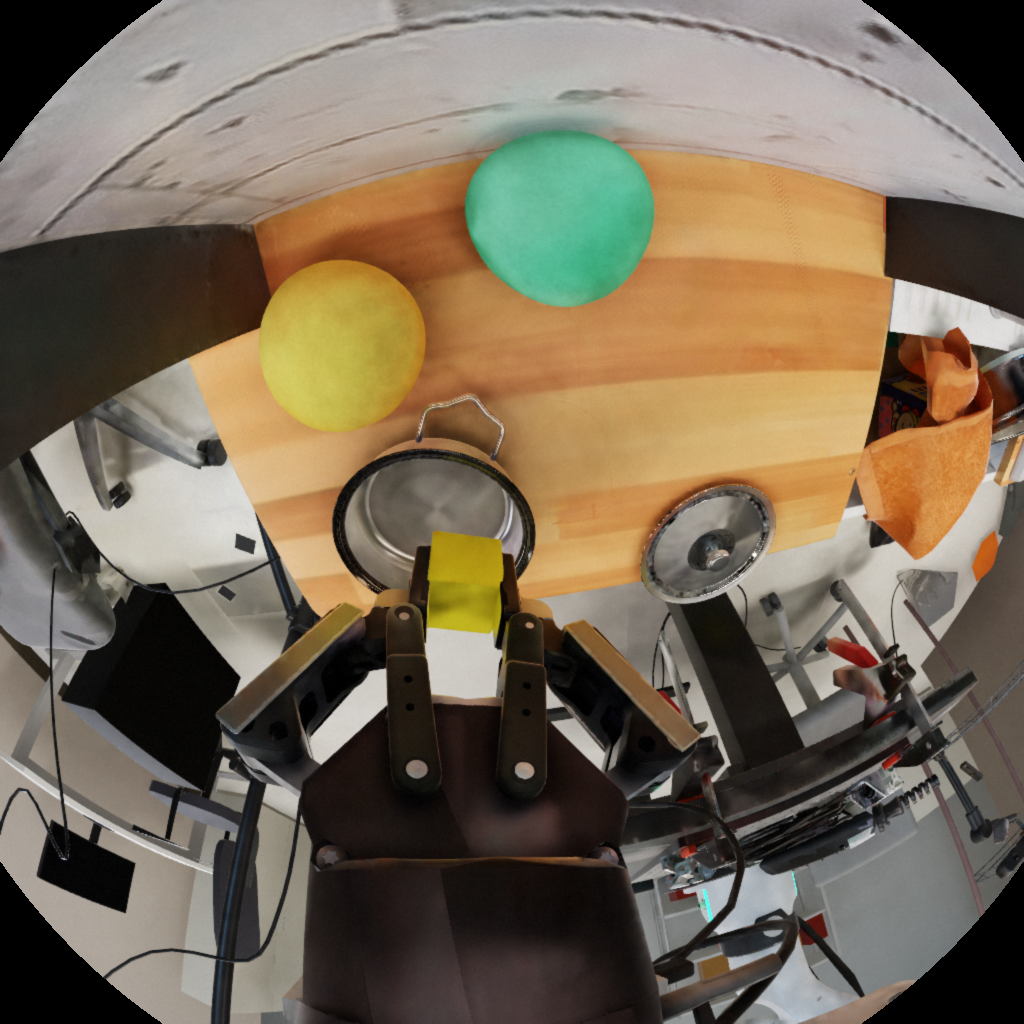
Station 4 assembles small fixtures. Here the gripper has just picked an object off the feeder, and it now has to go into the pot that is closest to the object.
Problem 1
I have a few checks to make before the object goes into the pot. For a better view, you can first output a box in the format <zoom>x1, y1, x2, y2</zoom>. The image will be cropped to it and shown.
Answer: <zoom>160, 330, 590, 760</zoom>
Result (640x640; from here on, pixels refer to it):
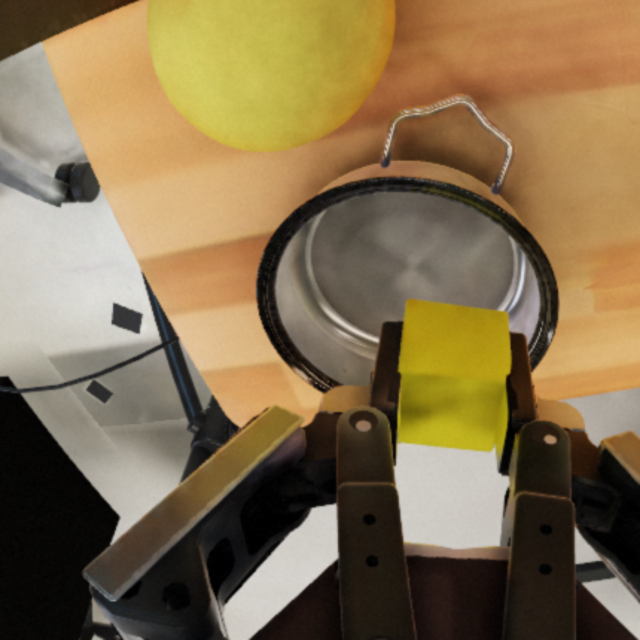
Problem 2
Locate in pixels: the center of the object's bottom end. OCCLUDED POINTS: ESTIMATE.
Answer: (450, 341)
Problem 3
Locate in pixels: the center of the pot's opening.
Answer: (405, 316)
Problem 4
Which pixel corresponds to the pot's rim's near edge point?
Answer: (414, 183)
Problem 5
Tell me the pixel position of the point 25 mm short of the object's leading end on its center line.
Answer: (448, 403)
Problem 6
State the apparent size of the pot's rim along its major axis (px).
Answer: 293 px
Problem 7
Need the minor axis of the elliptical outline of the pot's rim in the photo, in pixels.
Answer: 229 px
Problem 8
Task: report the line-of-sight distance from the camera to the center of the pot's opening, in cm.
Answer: 20.8 cm
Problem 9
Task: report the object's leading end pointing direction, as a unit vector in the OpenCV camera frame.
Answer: [-0.07, -0.59, 0.80]
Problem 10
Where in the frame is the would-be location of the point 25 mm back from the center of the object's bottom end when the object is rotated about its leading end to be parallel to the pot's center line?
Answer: (448, 402)
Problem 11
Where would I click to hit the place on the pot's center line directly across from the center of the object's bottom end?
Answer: (400, 355)
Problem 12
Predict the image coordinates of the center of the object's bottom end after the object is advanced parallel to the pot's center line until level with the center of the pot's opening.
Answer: (451, 302)
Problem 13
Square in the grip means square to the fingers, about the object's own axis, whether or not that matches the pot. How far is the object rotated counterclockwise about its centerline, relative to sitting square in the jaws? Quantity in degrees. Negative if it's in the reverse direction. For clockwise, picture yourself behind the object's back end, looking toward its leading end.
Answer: -3
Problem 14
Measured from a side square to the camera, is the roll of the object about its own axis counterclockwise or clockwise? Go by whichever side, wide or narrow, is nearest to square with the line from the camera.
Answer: Clockwise
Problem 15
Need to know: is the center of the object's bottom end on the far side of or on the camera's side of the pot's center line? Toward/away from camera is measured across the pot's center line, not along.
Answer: Camera's side
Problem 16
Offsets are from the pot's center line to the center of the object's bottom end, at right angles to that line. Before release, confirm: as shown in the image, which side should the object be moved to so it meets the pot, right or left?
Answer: Left
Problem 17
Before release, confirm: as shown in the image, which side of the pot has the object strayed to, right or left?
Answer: Right
